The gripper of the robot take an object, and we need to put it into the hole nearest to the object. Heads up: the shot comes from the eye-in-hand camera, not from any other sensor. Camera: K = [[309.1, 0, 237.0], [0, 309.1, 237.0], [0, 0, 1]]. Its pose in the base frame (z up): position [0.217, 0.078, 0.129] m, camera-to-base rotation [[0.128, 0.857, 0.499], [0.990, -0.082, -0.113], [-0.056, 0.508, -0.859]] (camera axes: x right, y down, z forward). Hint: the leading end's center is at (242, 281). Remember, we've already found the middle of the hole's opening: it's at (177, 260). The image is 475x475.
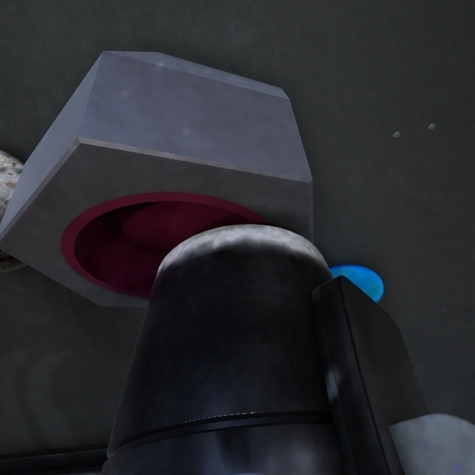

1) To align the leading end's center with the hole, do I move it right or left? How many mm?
19.5 mm left

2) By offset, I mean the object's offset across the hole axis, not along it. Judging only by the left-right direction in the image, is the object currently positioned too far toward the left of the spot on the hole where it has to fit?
No

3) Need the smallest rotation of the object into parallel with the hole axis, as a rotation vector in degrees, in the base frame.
[-1, 10, -1]

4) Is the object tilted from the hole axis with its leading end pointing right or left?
right

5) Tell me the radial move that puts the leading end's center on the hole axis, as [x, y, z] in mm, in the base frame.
[-3.1, -19.0, 3.2]

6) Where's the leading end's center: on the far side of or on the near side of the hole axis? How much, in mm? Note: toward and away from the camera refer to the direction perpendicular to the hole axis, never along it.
0.4 mm to the far side

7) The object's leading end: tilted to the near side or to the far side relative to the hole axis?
far side

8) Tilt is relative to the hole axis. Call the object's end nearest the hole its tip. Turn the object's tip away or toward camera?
toward

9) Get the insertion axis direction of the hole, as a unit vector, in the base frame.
[-0.46, -0.07, -0.88]

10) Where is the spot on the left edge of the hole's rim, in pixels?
(80, 264)

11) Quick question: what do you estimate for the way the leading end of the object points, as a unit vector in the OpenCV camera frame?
[-0.05, -0.73, 0.68]

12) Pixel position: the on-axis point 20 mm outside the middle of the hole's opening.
(175, 324)

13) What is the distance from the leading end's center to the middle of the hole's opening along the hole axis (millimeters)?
8.1

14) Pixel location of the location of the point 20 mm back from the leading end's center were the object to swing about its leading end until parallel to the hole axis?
(248, 350)

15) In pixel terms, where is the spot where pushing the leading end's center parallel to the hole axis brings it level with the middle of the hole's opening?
(239, 258)
